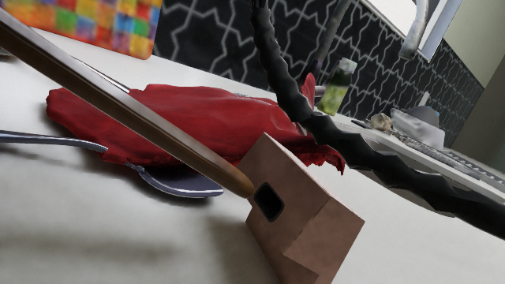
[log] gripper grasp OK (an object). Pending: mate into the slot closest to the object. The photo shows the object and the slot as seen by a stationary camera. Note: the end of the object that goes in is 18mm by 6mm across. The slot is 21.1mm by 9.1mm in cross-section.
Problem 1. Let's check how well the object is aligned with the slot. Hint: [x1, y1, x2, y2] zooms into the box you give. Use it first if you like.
[90, 60, 310, 280]
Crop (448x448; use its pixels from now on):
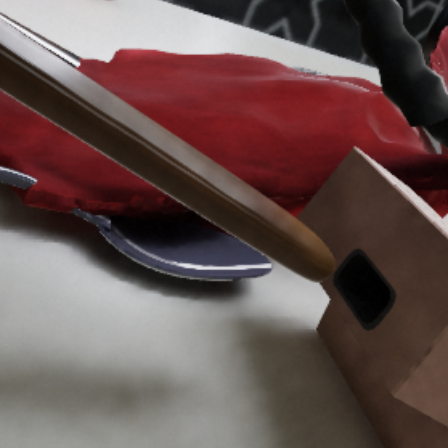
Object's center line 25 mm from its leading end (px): (243, 209)
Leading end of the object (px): (326, 265)
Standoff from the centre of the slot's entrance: 0.011 m
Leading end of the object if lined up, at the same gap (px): (327, 264)
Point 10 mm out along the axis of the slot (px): (331, 266)
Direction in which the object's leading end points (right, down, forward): [0.66, 0.51, 0.55]
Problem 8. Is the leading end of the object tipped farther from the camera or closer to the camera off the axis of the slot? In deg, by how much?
5° farther
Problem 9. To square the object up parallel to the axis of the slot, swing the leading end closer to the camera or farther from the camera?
Closer
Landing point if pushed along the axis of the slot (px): (362, 288)
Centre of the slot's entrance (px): (362, 287)
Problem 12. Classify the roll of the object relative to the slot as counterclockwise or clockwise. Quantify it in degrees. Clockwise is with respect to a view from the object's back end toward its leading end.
5° clockwise
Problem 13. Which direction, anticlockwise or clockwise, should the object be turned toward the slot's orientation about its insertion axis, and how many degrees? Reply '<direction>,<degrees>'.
anticlockwise,5
